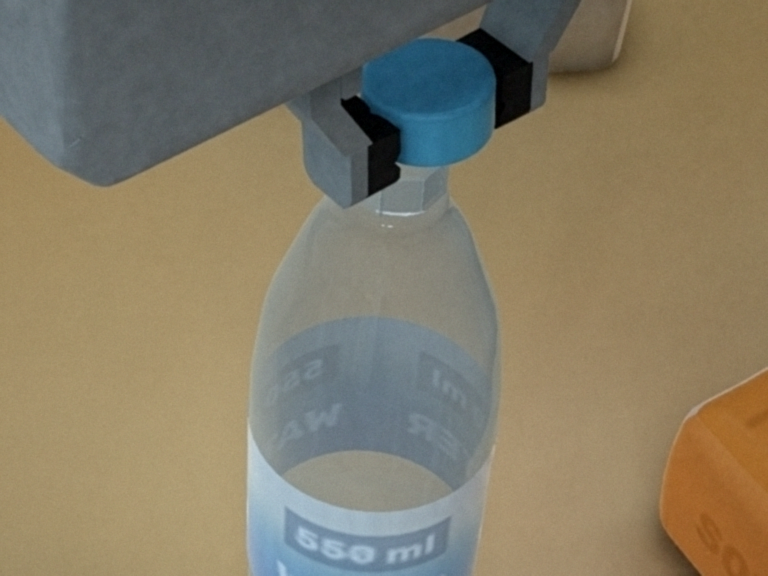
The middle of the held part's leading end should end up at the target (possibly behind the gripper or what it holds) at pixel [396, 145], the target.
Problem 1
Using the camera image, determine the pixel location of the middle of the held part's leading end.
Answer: [427, 127]
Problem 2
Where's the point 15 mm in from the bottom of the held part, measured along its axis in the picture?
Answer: [427, 75]
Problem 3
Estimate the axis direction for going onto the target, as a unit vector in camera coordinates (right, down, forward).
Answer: [-0.06, 0.68, 0.74]
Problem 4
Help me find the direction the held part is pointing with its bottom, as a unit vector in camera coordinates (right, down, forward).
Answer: [0.02, 0.73, 0.68]
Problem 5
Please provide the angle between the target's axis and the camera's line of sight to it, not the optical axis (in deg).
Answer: 47 degrees
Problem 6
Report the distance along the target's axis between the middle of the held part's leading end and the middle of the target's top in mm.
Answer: 3.2 mm
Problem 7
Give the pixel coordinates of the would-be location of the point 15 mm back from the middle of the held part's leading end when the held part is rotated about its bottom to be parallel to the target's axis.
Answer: [432, 78]
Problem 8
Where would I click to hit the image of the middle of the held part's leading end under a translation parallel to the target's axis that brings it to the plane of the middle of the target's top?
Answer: [426, 137]
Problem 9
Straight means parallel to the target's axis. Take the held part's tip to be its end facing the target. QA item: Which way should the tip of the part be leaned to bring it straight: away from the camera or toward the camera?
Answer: The tip should be leaned 4° away from the camera.
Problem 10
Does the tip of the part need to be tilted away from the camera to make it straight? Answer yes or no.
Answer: yes
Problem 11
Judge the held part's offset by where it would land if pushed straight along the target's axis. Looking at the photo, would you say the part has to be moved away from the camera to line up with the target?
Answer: No
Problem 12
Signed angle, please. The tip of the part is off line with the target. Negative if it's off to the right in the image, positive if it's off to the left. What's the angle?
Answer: -5°
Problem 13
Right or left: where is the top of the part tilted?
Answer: left
